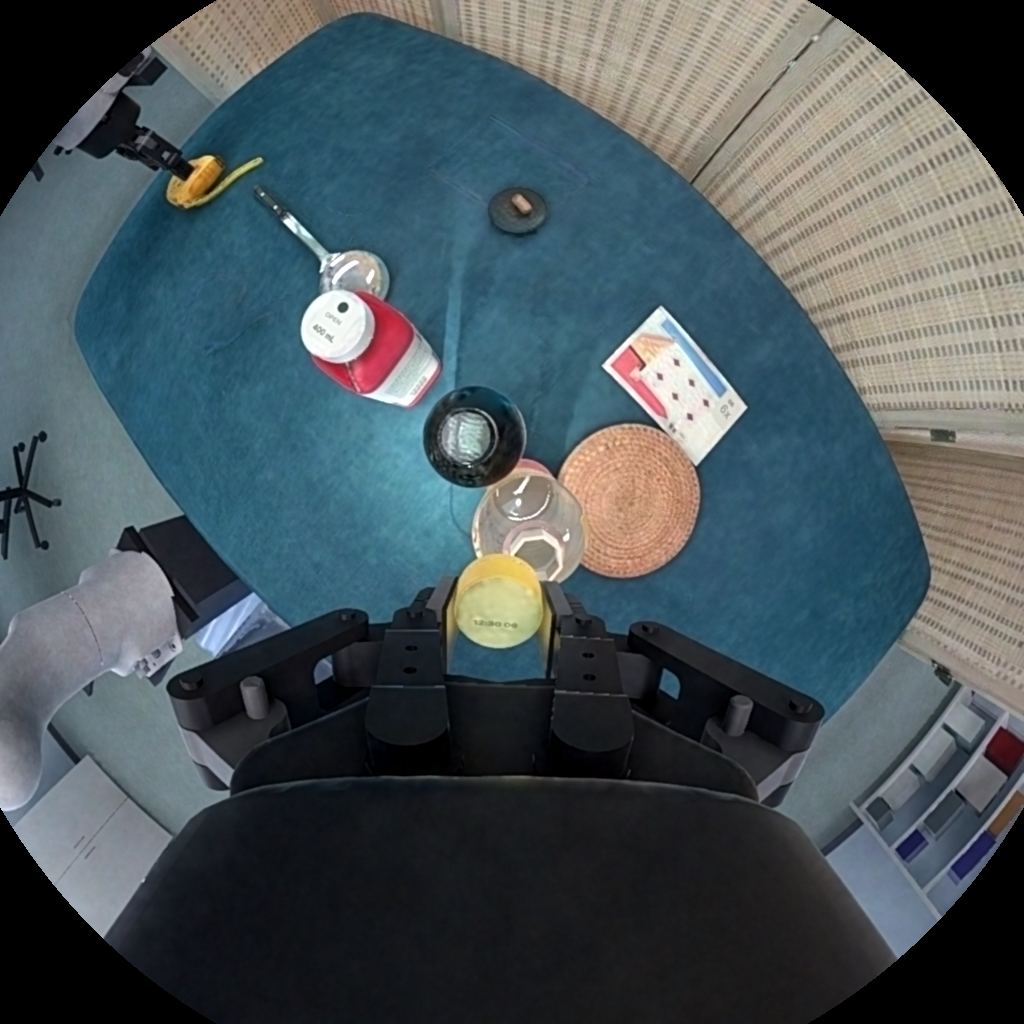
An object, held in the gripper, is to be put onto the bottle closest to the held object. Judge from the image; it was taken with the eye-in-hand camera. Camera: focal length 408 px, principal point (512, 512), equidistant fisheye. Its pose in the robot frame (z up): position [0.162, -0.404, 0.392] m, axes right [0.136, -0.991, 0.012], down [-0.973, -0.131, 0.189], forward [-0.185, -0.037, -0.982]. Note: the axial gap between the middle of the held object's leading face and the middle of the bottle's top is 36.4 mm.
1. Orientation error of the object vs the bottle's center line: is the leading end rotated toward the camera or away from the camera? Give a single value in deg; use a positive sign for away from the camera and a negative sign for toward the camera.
-10

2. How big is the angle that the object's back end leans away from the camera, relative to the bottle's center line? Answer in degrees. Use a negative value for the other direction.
10

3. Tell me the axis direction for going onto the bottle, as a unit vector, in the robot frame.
[0.00, 0.00, -1.00]

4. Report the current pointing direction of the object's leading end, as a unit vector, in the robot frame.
[0.18, 0.02, -0.98]

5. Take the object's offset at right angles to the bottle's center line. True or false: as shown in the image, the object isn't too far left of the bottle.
False

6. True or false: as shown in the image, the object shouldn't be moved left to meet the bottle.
True

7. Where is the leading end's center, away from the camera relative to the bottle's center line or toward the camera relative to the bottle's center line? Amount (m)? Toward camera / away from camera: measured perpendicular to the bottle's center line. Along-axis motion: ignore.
0.002 m toward

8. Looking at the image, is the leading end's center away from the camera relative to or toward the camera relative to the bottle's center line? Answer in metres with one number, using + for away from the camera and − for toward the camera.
-0.002
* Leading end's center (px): (499, 589)
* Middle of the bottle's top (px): (536, 561)
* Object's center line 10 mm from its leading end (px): (499, 604)
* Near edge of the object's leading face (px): (495, 553)
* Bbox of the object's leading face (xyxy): [459, 553, 539, 621]
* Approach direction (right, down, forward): [-0.01, -0.19, 0.98]
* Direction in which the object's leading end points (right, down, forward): [-0.01, -0.36, 0.93]
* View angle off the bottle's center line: 18°
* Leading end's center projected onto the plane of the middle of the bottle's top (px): (500, 559)
